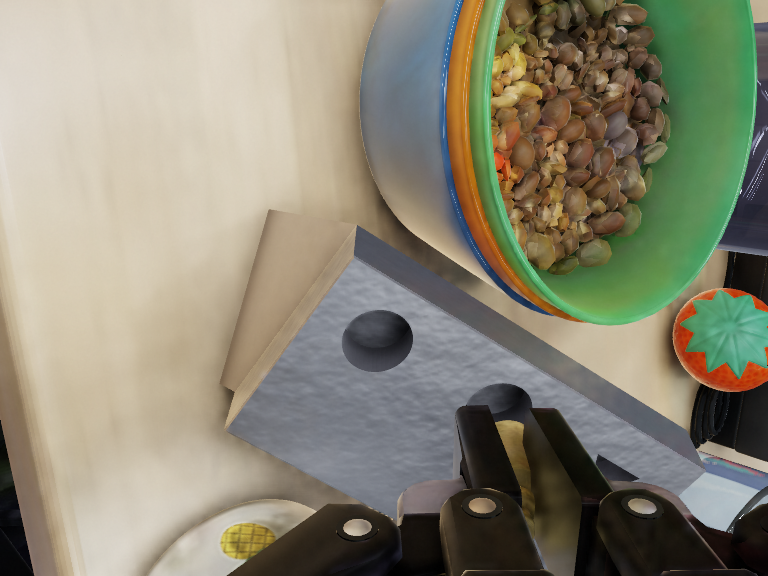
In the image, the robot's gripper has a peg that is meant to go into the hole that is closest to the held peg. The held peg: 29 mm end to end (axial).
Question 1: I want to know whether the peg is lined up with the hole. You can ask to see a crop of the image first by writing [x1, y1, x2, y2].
[360, 310, 620, 570]
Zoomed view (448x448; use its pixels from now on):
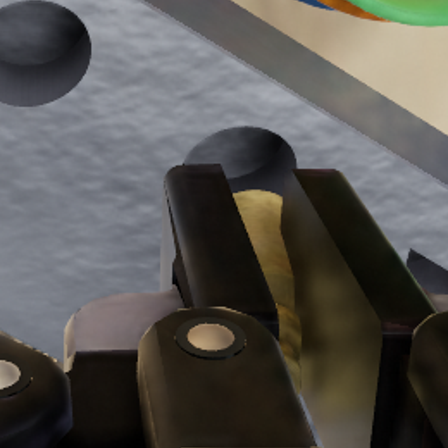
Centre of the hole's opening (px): (237, 176)
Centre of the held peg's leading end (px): (247, 228)
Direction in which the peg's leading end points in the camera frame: [0.07, -0.47, 0.88]
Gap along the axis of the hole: 22 mm
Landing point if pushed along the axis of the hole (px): (229, 126)
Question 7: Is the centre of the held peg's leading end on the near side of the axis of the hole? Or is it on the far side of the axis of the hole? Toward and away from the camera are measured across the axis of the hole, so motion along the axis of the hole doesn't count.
Near side
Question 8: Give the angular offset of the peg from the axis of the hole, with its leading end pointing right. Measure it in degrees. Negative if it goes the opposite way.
+3
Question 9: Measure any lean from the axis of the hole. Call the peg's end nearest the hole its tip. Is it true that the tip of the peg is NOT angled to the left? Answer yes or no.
yes
